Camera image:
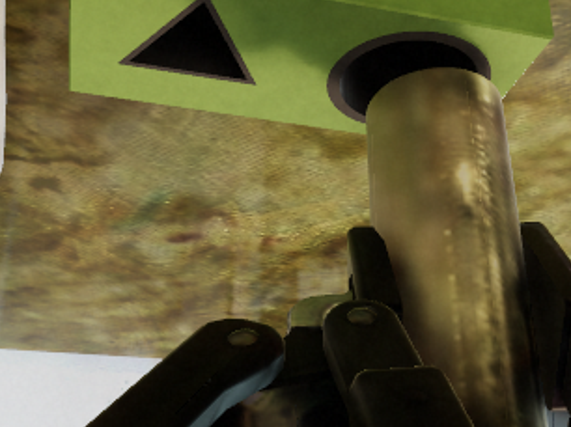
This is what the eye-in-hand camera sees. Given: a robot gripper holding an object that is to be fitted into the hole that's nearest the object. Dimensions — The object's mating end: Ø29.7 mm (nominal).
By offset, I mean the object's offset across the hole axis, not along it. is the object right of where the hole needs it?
yes
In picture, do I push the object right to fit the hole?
No
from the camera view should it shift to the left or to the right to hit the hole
to the left
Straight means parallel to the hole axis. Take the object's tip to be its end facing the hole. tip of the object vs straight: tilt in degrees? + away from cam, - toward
+4°
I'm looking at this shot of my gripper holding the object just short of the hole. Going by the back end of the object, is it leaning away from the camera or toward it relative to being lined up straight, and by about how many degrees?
Toward the camera, 4°
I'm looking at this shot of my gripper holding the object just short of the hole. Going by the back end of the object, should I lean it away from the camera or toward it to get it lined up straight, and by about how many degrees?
Away from the camera, 4°
